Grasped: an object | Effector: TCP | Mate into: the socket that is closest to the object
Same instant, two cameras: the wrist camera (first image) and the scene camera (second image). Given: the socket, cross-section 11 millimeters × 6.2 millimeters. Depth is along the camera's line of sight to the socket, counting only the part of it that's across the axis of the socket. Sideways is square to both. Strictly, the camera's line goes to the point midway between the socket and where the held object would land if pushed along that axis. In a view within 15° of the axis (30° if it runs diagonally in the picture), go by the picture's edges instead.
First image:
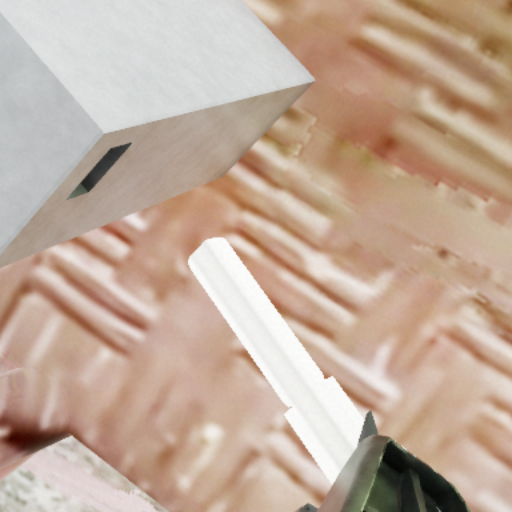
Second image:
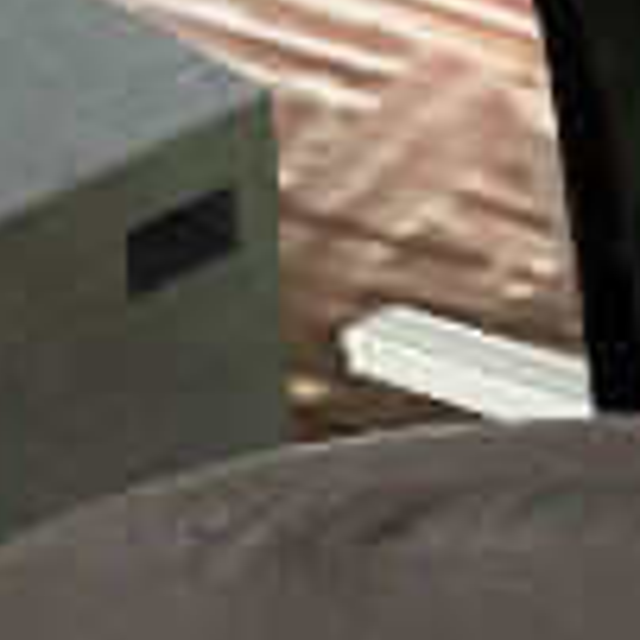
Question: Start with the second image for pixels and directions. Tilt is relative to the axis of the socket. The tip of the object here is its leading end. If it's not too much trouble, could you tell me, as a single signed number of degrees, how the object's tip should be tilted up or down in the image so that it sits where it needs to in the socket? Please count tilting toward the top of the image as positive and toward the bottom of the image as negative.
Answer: +9°

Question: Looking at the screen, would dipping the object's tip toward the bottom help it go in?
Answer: No

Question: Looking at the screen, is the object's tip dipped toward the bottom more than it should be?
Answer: Yes

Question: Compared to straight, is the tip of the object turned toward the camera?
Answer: No

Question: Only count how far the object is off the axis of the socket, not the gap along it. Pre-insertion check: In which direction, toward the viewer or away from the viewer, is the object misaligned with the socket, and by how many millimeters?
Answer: Away from the viewer, 3.9 mm

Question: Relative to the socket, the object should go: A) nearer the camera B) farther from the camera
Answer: A
